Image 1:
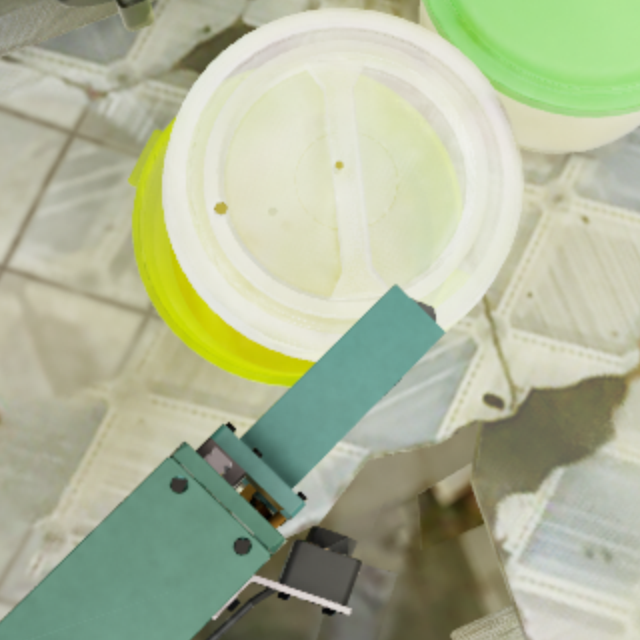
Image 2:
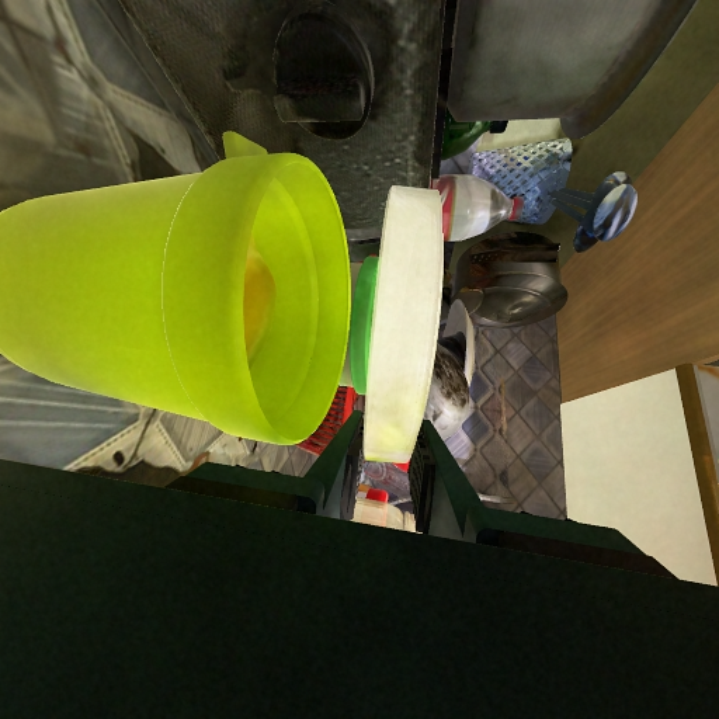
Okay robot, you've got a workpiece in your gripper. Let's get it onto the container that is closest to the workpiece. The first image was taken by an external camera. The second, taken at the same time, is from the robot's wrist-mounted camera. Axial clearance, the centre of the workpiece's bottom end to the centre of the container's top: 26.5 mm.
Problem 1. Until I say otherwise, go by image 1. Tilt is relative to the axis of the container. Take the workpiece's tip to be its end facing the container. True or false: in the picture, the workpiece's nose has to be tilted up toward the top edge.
True
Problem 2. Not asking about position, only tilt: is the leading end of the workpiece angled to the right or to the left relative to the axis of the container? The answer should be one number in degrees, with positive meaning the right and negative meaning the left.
-5
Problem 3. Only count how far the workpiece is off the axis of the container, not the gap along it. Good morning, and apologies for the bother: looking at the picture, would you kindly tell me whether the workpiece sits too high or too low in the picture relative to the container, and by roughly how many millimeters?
Too high, by 8.5 mm
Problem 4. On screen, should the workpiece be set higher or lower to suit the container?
lower
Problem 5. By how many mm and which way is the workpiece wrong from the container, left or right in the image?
16.0 mm right
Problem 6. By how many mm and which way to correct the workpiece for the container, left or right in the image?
16.0 mm left
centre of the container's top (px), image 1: (300,220)
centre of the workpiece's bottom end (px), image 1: (343,188)
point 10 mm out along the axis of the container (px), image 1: (299,216)
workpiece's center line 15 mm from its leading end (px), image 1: (347,179)
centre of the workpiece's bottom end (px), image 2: (378,330)
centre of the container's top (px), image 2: (319,313)
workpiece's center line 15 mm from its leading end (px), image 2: (407,333)
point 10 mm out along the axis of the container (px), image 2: (339,314)
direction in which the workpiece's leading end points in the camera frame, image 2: [-0.99, -0.10, 0.09]
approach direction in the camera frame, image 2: [-0.98, -0.09, 0.20]
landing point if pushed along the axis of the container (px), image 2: (330,326)
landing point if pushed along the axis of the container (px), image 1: (344,199)
